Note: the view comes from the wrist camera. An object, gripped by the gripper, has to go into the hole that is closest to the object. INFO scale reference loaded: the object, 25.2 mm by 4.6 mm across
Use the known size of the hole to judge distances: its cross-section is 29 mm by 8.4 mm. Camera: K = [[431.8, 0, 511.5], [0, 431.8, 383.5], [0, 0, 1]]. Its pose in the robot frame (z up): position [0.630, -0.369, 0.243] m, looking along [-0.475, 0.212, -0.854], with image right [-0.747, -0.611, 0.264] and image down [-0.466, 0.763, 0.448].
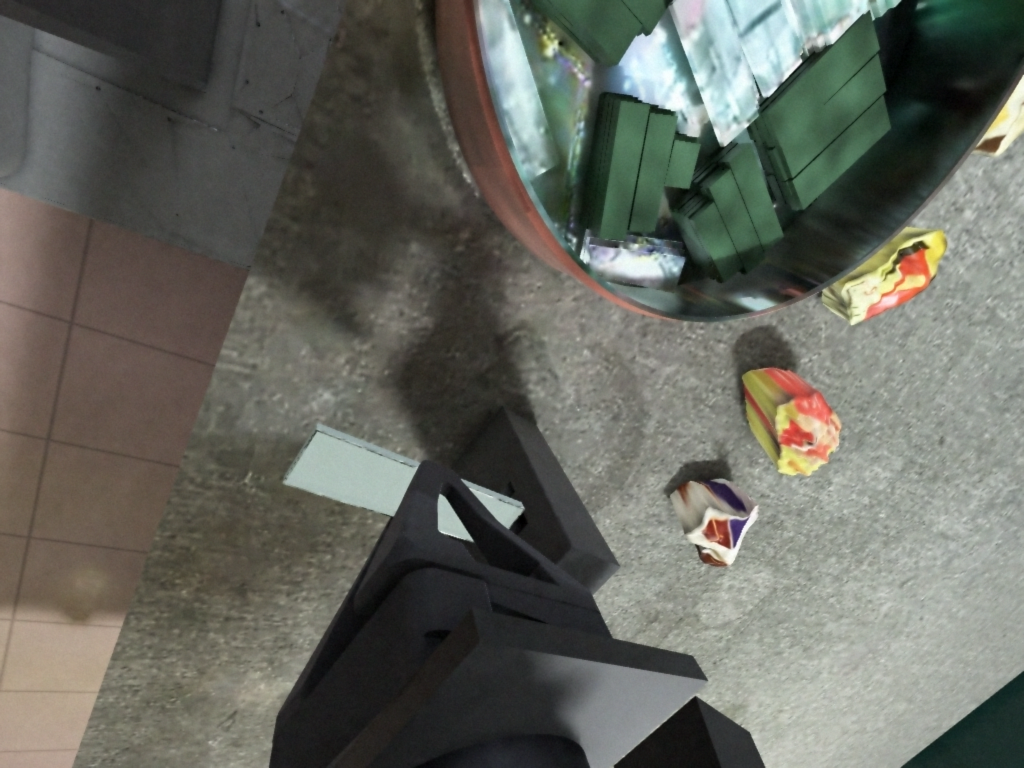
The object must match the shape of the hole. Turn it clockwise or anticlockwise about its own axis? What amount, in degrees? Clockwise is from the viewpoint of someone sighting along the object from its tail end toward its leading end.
1° clockwise

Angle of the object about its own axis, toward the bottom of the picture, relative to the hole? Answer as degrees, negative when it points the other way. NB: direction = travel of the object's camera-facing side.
-1

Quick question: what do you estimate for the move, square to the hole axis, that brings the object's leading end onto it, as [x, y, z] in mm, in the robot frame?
[0.0, 4.6, 3.3]

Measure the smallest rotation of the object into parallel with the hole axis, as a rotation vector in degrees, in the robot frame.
[0, 2, -2]

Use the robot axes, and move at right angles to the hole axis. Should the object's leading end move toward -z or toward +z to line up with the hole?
+z

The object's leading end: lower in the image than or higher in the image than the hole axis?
Higher

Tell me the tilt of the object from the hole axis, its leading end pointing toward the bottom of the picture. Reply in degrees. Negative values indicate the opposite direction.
-3

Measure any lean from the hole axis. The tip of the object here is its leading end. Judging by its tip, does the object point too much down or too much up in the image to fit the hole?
up

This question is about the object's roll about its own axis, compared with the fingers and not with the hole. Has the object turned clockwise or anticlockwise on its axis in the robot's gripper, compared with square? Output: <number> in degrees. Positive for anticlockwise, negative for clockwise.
2

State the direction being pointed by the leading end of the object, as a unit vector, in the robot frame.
[-1.00, -0.03, -0.03]

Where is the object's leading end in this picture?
(507, 525)

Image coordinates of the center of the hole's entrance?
(505, 538)

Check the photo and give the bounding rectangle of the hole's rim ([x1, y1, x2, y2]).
[485, 510, 527, 567]

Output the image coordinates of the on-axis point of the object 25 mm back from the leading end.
(463, 510)

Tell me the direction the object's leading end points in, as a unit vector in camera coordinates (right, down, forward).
[0.76, 0.43, 0.49]

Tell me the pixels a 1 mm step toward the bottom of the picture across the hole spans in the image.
2.3

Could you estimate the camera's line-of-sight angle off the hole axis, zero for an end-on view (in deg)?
54

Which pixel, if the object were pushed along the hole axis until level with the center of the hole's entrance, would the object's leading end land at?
(510, 526)

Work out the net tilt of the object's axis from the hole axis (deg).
3
